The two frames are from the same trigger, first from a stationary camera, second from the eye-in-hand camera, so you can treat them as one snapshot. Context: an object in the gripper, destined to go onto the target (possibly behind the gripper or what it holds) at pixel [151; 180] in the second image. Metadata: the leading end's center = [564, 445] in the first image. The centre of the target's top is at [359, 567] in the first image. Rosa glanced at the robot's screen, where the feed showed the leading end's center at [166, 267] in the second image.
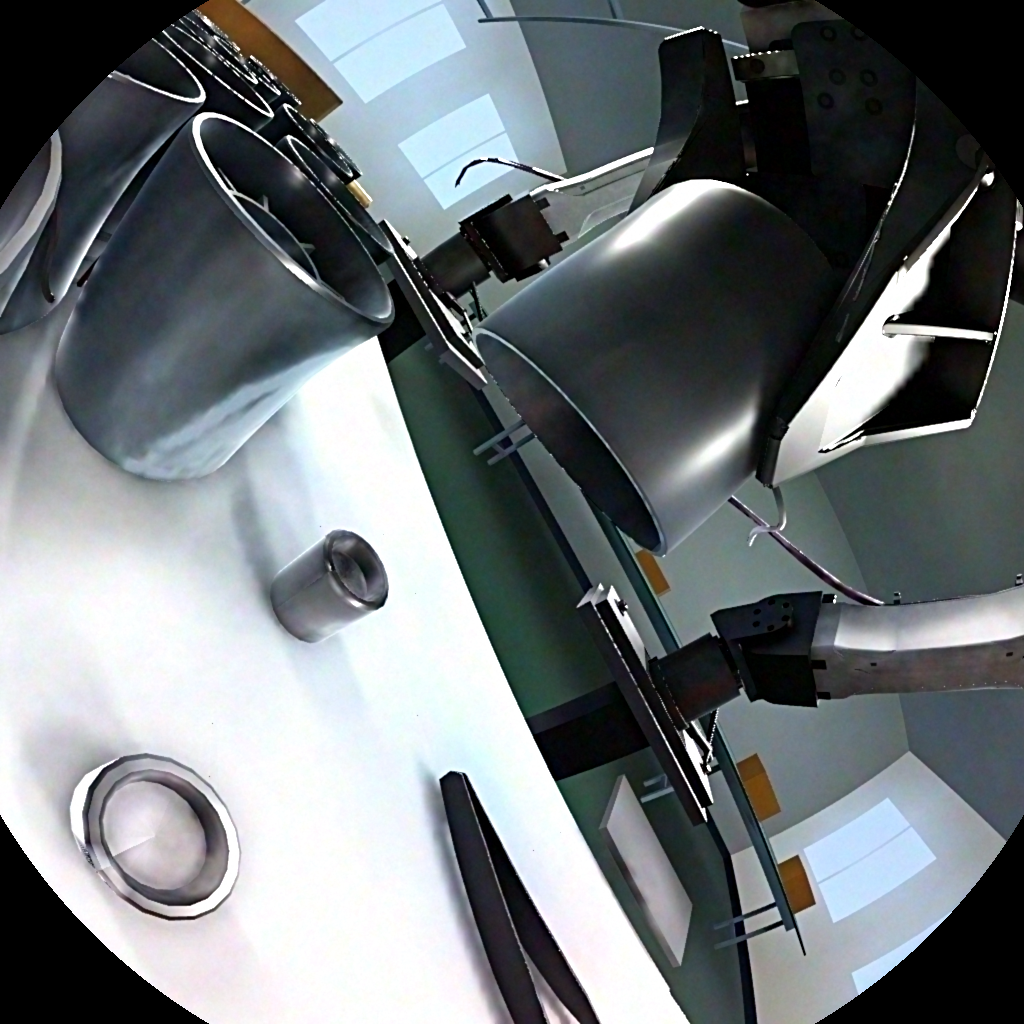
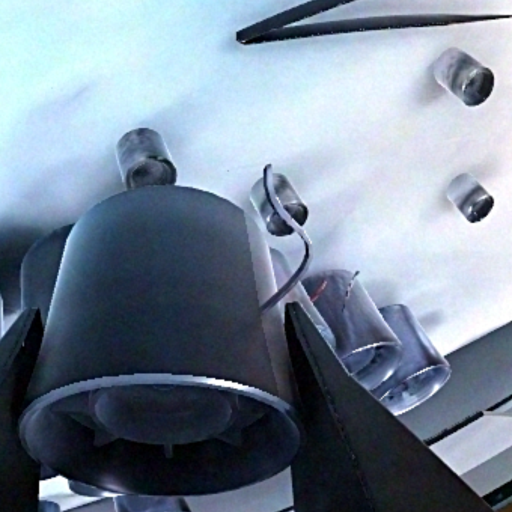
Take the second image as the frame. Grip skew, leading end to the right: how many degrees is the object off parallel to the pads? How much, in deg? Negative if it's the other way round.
1

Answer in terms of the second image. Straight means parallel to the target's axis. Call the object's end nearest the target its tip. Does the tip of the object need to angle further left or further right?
Further left

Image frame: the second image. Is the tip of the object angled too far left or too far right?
Too far right

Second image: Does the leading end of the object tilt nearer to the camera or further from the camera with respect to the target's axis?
further

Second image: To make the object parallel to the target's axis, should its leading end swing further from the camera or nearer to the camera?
nearer

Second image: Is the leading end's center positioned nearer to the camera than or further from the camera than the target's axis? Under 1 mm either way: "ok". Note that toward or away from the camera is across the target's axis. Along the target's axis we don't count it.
nearer

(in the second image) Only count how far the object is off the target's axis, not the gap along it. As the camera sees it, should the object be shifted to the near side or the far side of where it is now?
the far side
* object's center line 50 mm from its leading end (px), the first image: [737, 303]
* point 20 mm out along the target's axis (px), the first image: [438, 516]
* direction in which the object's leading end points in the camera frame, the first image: [-0.76, 0.64, 0.05]
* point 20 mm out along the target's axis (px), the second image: [164, 218]
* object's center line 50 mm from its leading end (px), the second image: [162, 452]
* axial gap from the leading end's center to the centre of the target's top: 0.0446 m
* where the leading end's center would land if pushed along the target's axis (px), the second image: [135, 169]
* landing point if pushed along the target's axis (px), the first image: [378, 561]
